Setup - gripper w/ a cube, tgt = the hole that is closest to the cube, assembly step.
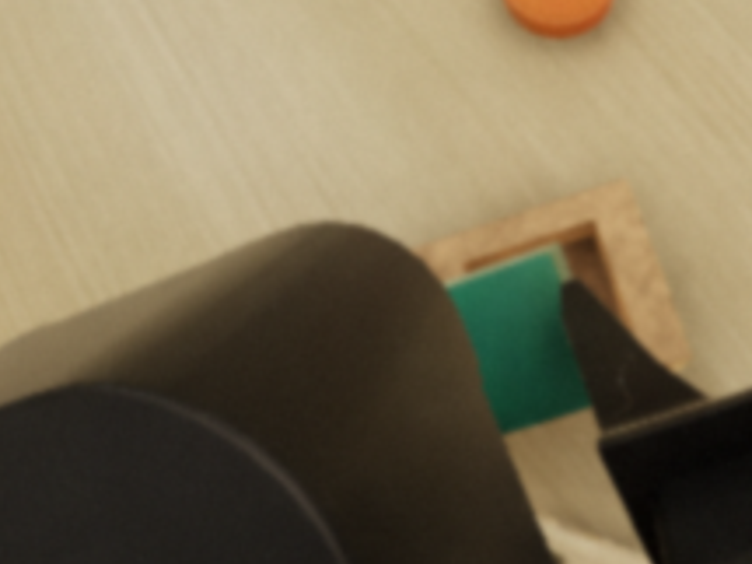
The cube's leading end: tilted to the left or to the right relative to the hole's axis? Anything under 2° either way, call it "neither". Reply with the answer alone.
right
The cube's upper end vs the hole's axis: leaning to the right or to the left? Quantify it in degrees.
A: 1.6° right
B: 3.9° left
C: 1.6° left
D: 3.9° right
B
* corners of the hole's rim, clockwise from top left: [460, 263], [594, 219], [639, 346], [500, 392]
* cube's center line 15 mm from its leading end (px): [503, 346]
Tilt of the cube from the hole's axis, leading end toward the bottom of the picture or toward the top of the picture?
up
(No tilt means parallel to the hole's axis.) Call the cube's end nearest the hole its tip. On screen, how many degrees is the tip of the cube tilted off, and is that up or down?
19.3°, up
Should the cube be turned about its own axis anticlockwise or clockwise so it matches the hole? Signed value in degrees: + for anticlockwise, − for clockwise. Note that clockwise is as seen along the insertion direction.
-0.5
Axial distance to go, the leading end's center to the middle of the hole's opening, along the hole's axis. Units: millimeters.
Unclear from nearly end-on: roughly 14 to 36 mm. A look from the side would settle it.
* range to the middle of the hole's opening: 21.3 cm
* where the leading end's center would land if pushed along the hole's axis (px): [519, 343]
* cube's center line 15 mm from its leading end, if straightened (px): [507, 321]
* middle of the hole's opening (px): [548, 304]
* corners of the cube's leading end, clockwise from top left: [420, 290], [559, 240], [607, 374], [469, 419]
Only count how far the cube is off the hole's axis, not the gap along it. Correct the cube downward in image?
No
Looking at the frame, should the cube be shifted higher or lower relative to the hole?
Higher
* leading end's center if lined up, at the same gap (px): [546, 289]
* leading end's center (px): [513, 332]
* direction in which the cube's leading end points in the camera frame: [0.18, -0.08, 0.98]
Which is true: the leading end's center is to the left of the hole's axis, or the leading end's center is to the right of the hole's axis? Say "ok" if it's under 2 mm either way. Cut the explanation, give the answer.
left
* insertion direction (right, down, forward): [0.12, 0.26, 0.96]
